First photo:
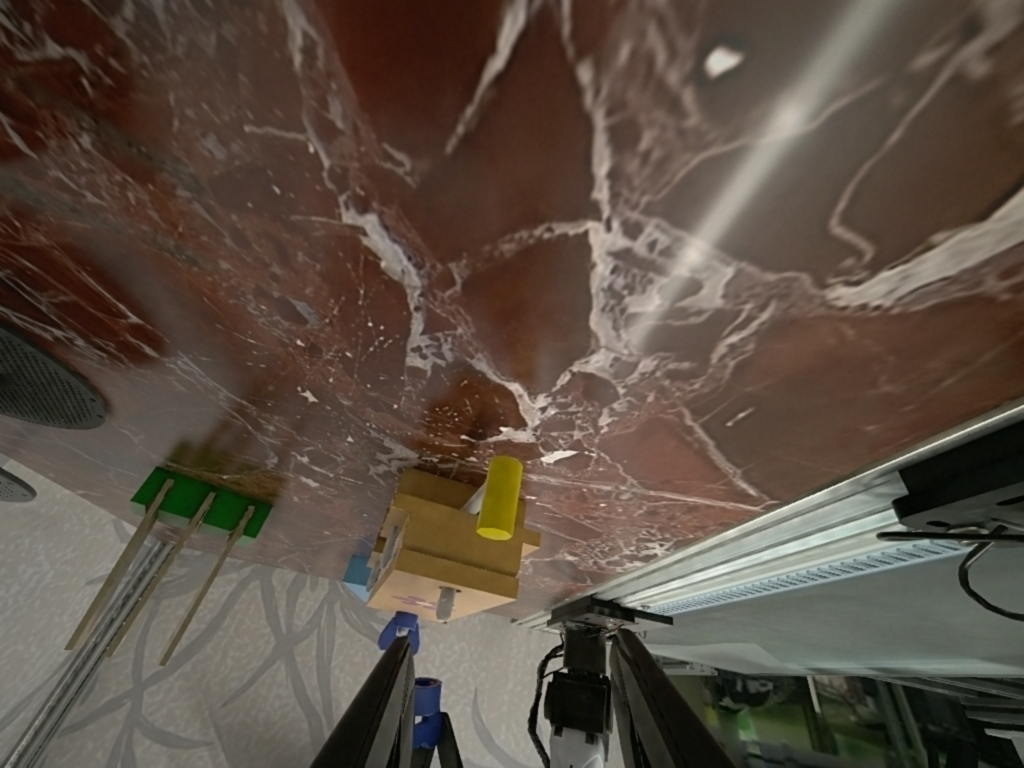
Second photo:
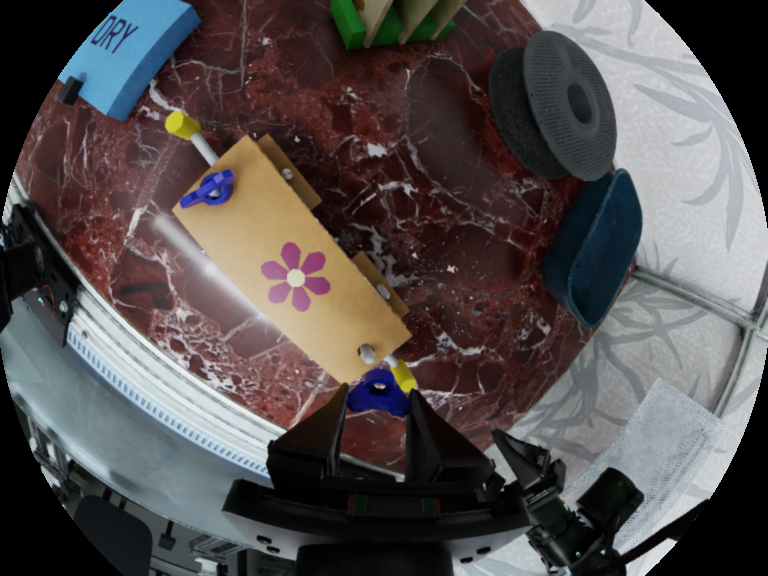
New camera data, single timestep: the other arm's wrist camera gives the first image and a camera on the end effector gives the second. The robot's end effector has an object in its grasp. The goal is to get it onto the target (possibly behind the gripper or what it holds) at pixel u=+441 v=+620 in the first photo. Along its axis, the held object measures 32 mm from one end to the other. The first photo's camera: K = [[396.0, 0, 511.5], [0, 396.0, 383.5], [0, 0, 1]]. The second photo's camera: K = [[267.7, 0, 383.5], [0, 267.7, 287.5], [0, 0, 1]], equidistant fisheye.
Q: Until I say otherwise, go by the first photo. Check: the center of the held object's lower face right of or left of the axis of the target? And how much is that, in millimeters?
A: 2.9 mm left
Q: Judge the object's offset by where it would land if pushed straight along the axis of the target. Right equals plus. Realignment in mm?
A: 2.9 mm
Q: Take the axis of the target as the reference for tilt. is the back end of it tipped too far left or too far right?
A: right
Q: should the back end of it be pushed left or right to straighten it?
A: left
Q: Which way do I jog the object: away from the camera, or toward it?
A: toward
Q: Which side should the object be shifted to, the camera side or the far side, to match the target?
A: The camera side, 3.1 mm.
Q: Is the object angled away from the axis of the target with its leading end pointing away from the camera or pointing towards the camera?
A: Towards
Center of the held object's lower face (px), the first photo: (422, 681)
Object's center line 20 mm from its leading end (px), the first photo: (417, 727)
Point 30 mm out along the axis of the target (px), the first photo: (427, 683)
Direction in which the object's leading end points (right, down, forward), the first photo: [0.04, -0.91, 0.41]
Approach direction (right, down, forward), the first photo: [0.15, -0.78, 0.61]
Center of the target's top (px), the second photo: (370, 361)
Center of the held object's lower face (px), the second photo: (379, 380)
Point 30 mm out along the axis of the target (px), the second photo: (379, 385)
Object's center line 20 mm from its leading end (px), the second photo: (378, 399)
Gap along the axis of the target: 29.8 mm
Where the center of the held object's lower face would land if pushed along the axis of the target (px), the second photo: (369, 356)
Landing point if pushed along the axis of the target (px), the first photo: (436, 620)
